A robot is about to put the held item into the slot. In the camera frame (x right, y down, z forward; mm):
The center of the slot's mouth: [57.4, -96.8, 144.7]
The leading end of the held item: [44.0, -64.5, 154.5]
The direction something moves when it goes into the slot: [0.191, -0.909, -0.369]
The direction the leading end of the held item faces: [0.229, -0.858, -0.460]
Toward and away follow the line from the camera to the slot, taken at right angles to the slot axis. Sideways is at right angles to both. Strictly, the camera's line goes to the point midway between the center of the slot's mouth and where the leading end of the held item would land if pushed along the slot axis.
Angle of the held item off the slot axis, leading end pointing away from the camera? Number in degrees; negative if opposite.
-5

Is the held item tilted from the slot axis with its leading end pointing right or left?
right

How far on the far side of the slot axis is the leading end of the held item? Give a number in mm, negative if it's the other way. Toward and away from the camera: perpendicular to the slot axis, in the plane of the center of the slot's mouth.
-4.8

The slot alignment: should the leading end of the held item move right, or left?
right
